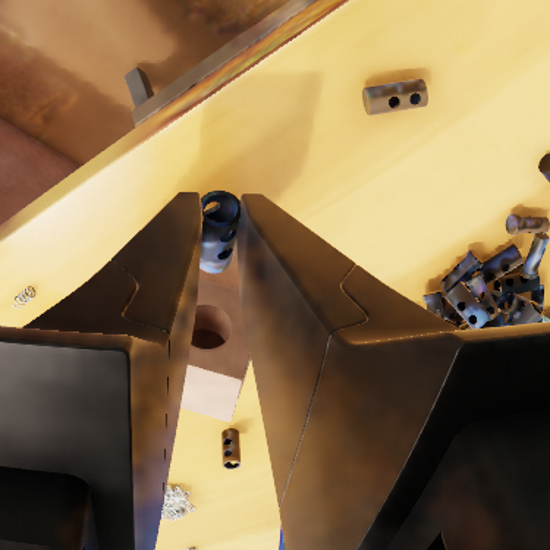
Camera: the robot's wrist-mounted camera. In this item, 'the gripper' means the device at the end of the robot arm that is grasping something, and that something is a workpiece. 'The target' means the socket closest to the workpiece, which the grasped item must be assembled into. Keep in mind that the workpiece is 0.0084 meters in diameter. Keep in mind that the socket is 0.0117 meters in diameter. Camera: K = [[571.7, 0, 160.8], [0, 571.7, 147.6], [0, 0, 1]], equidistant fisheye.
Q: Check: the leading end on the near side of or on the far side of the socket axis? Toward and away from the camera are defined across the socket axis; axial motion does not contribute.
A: far side
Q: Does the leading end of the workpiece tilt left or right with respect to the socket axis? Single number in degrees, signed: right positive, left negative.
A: -1
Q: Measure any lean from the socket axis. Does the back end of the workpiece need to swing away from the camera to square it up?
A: Yes
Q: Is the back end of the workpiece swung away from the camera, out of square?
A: No
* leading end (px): [213, 256]
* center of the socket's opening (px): [205, 326]
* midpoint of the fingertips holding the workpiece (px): [213, 218]
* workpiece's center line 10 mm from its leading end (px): [217, 231]
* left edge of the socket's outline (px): [179, 323]
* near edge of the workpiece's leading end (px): [211, 274]
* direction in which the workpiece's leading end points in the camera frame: [0.00, 0.66, 0.75]
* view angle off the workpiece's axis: 31°
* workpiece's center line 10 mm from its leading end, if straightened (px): [216, 225]
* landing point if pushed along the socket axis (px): [209, 294]
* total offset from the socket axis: 0.89 cm
